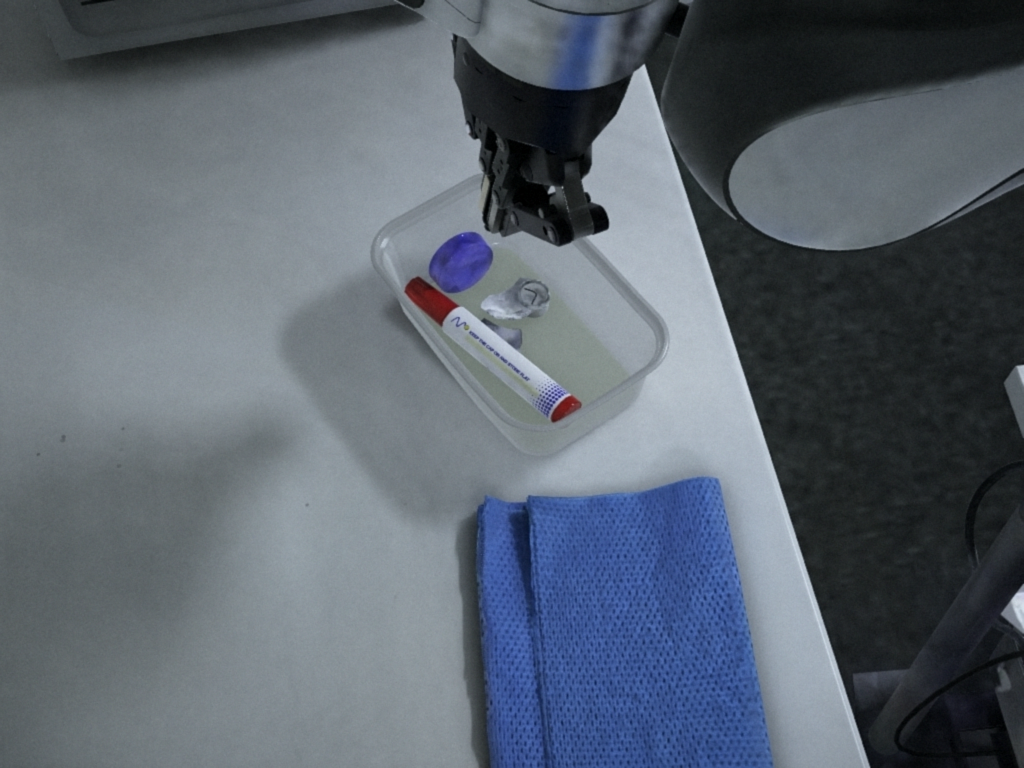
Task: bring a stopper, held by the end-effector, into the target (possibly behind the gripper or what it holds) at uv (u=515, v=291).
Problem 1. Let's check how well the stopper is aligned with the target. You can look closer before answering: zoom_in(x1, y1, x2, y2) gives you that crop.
zoom_in(250, 20, 760, 530)
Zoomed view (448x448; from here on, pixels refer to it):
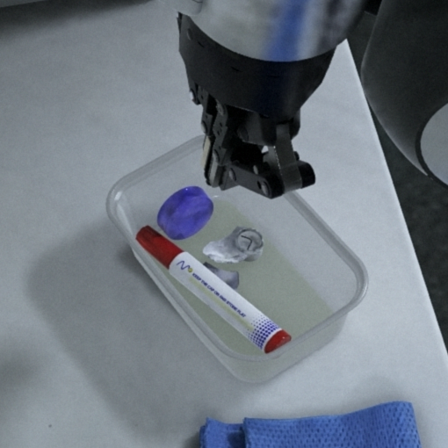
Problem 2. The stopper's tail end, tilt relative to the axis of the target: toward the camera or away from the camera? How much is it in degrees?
Can't tell exactly from this view: somewhere between 32° toward and 7° away. I'd look again from closer, or from another side.
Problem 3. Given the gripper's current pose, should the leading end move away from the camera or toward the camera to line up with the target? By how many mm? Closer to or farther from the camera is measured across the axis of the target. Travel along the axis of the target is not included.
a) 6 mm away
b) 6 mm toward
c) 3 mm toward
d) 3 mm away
d
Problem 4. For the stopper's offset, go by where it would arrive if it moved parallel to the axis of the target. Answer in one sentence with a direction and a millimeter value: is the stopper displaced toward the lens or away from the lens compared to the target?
It is displaced 3 mm toward the lens.
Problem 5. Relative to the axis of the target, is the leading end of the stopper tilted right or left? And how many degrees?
Unclear from this view: somewhere between 24° left and 15° right. I'd look again from closer, or from another side.
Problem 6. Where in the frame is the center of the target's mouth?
(233, 238)
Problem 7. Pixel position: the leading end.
(210, 182)
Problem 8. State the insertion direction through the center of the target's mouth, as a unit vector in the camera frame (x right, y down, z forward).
[0.04, 0.54, 0.84]
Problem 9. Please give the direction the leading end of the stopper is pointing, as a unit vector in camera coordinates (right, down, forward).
[-0.18, 0.42, 0.89]
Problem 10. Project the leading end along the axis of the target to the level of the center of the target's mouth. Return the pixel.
(215, 243)
